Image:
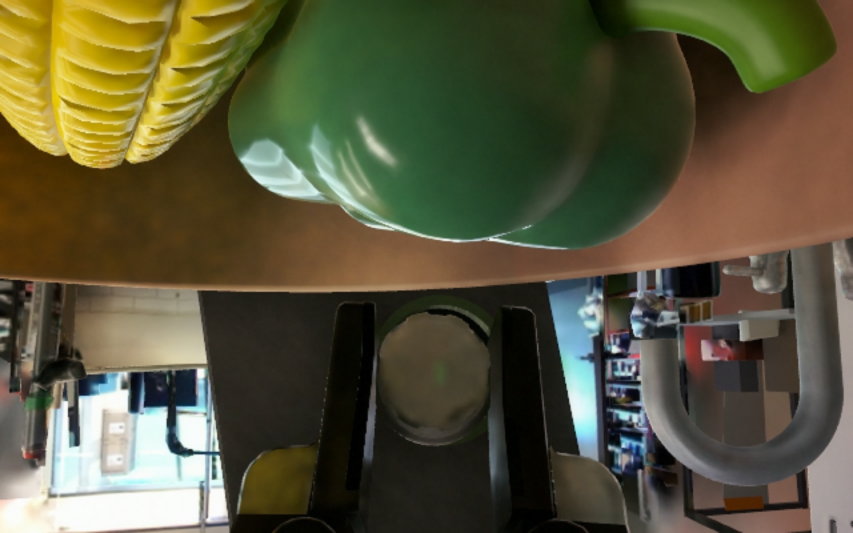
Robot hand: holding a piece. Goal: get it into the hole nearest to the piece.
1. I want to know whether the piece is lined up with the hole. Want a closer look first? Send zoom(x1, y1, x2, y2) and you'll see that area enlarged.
zoom(310, 230, 580, 500)
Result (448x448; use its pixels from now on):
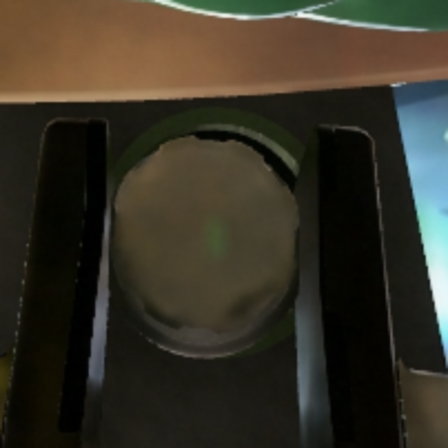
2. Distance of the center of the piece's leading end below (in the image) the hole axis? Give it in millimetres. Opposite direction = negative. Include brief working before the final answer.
Leading end at (203, 250), hole at (218, 231)
Gap along the axis ≈ 9.1 mm
Pushed straight in, it lands at (202, 246)
Its miss has a component of 15.3 px down in the image
Scale that way ≈ 7.67 px/mm
Offset = 15.3 / 7.67 = 2.0 mm
Answer: 2.0
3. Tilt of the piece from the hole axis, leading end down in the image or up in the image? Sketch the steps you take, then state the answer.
Leading end at (203, 250)
20 mm back along its center line: (203, 239)
If it were straight, that would be at (205, 260)
The difference has a component of 20.5 px up in the image
At about 9.6 px/mm, that's 20.5 / 9.6 = 2.1 mm
Its back end leans asin(2.1 / 20) = 6° that way, so its leading end points down in the image
Answer: Down
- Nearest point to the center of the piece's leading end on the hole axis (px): (220, 233)
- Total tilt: 6°
